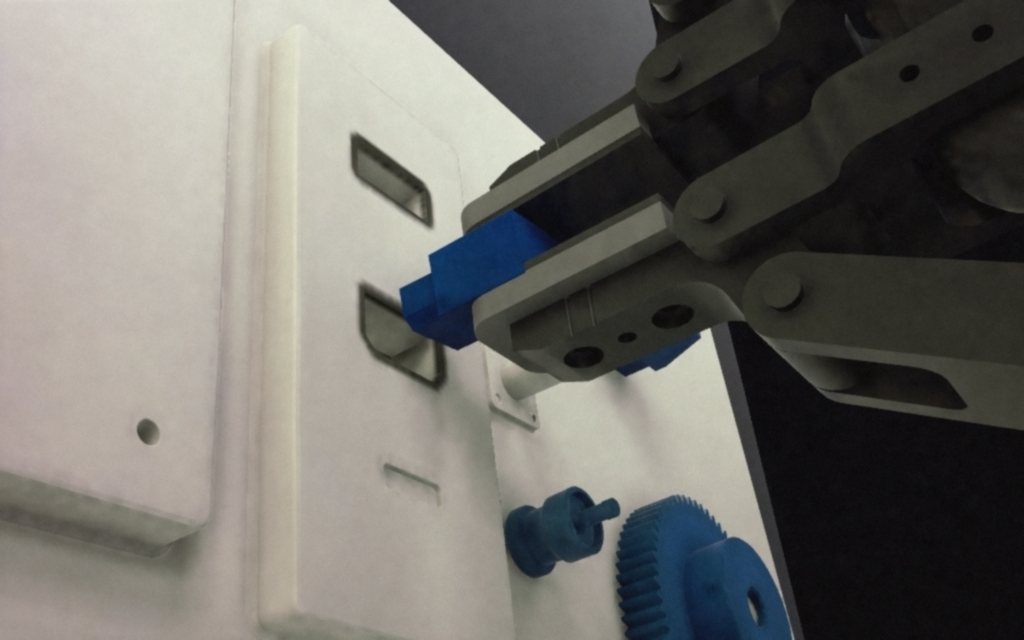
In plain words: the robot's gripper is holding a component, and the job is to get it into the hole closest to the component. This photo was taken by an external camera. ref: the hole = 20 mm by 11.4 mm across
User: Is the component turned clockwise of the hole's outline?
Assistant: No.

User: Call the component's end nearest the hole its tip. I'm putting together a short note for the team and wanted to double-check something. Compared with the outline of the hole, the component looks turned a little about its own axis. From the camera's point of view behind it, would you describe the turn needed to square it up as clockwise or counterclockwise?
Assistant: Clockwise

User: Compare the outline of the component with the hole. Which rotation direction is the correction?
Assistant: Clockwise

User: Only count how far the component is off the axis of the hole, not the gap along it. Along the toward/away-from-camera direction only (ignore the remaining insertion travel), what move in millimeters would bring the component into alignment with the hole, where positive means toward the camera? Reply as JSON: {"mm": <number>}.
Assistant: {"mm": 3}

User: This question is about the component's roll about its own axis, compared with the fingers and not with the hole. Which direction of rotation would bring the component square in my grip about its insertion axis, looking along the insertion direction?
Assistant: Clockwise

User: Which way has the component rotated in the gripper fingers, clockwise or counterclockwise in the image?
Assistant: Counterclockwise
